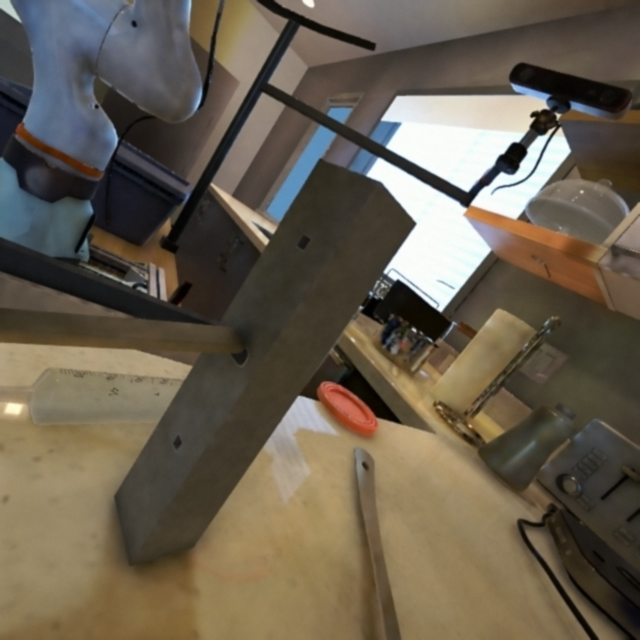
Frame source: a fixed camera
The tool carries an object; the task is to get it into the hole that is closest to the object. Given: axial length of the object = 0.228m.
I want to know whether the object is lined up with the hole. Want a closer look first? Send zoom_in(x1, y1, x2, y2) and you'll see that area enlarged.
zoom_in(130, 250, 290, 410)
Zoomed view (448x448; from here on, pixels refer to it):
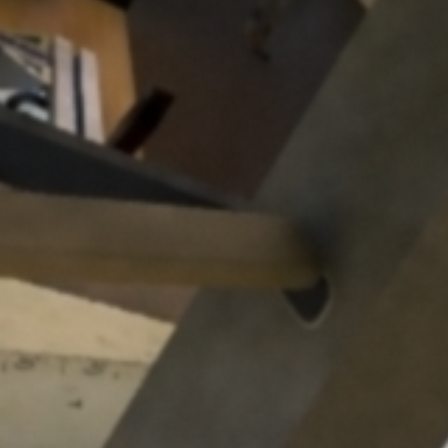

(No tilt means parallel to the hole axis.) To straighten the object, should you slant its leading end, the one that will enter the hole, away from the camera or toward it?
away

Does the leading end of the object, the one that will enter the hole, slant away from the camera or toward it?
toward

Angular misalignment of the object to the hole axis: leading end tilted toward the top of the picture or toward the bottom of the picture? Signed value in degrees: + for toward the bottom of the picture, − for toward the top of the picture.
-9

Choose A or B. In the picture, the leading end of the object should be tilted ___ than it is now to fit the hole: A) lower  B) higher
A

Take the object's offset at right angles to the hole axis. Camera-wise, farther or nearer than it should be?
Nearer

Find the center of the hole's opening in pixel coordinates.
(297, 277)

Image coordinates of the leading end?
(308, 253)

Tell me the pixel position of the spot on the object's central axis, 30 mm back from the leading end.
(103, 239)

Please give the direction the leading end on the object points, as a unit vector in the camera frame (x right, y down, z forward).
[0.68, 0.10, 0.73]

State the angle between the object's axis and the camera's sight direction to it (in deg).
56 degrees

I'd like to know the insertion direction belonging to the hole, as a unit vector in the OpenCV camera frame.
[0.61, 0.25, 0.75]

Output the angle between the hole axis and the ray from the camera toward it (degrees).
53 degrees

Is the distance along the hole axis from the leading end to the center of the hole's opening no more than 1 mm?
yes

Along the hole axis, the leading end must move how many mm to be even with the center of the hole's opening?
0.2 mm

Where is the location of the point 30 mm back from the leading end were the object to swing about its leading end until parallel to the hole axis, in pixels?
(117, 204)

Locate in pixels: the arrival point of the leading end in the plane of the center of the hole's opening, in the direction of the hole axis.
(309, 253)
